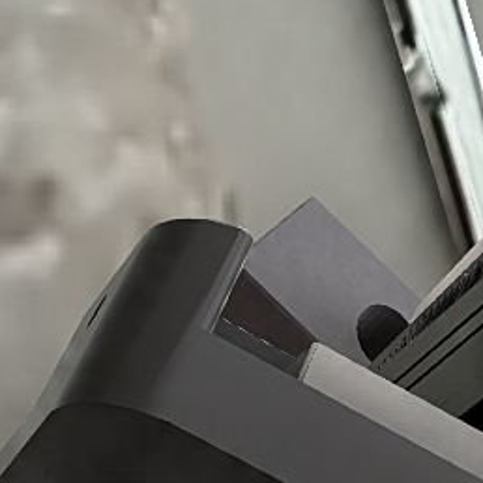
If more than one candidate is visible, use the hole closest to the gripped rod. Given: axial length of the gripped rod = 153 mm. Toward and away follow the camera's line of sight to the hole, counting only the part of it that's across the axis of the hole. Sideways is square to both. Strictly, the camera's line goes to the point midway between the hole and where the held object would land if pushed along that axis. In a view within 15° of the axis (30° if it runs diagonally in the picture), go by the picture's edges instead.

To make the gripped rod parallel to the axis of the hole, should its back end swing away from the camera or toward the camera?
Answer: Away

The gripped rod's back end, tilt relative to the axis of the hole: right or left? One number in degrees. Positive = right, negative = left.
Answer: 0

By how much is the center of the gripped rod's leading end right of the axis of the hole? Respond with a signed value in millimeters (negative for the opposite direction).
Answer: 3.2
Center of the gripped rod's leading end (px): [431, 323]
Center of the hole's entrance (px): [387, 337]
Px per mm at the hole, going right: 6.8
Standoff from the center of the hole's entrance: 6.6 mm
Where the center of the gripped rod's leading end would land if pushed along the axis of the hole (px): [402, 353]
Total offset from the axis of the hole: 3.2 mm
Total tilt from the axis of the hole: 20 deg
